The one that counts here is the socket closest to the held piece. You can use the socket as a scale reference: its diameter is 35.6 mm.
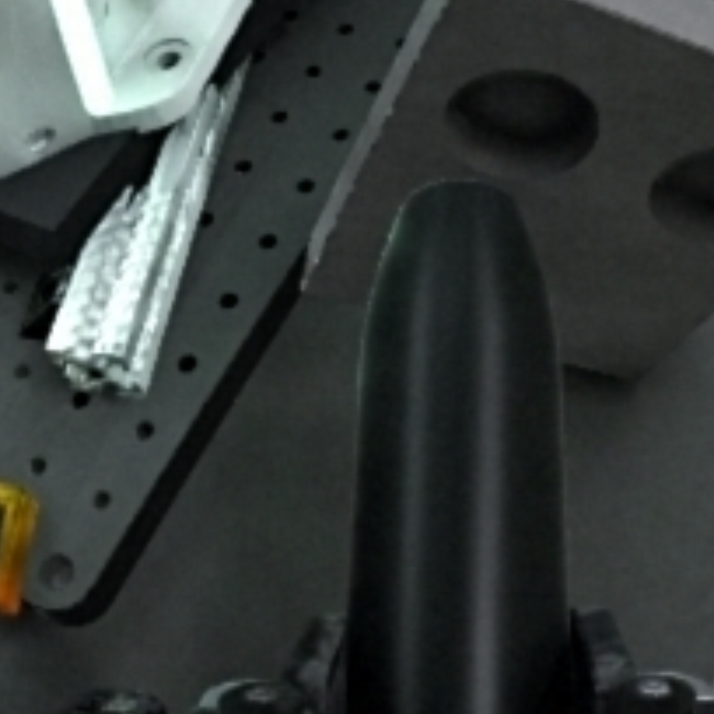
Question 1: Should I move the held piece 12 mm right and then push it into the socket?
Not yet. Swing the held piece's tail end 4° left and 6° towards the camera, pivoting on its leading end. Then make that move, and slide it straight in.
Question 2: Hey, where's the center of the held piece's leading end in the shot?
(460, 209)
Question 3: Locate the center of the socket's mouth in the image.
(520, 127)
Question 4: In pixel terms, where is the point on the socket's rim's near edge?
(525, 68)
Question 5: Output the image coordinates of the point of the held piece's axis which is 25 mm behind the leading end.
(460, 315)
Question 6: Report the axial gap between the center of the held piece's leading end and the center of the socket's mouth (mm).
25
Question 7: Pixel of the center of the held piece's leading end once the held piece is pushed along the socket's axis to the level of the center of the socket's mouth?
(467, 122)
